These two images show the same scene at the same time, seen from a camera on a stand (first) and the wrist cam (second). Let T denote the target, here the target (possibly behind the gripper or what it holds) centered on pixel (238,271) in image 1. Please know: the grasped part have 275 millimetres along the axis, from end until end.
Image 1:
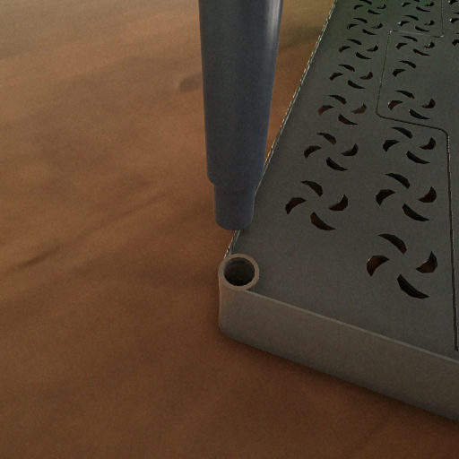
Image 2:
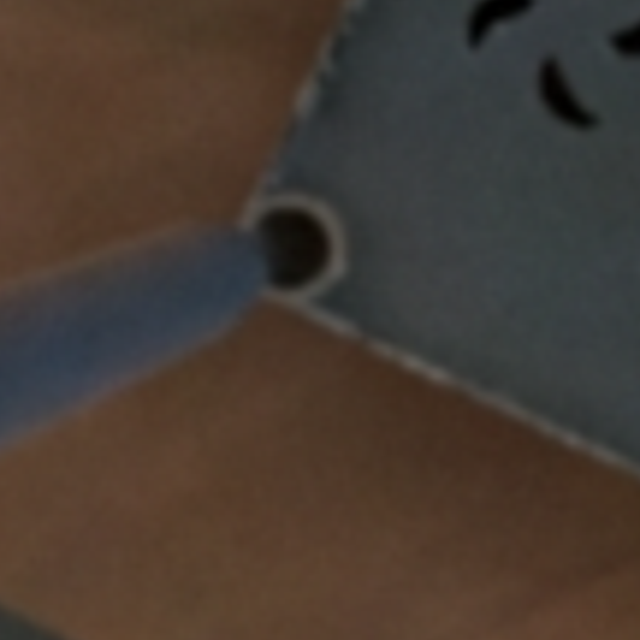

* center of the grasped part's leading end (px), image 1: [233, 216]
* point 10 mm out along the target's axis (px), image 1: [239, 258]
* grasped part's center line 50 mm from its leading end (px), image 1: [239, 48]
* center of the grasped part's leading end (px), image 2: [222, 269]
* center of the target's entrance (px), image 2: [288, 248]
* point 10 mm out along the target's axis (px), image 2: [273, 261]
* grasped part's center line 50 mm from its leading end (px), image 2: [136, 306]
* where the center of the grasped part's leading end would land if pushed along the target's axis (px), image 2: [274, 225]
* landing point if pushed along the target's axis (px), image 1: [232, 264]
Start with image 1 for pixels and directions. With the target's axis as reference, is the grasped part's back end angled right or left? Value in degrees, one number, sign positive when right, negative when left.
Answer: 1
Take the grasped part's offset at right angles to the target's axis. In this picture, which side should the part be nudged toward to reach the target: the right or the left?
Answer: It should be nudged toward the right.
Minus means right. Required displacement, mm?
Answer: -2.6 mm
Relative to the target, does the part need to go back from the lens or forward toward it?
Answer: Forward toward the lens, 3.1 mm.
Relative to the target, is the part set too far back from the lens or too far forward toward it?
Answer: Too far back from the lens, 3.1 mm.
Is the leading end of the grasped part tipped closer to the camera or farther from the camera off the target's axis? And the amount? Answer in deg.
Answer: closer, 6°
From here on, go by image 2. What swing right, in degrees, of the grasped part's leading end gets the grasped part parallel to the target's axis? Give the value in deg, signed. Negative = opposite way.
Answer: 1
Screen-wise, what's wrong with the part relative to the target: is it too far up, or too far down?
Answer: It's too far up on the screen.
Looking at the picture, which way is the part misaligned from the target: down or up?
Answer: Up
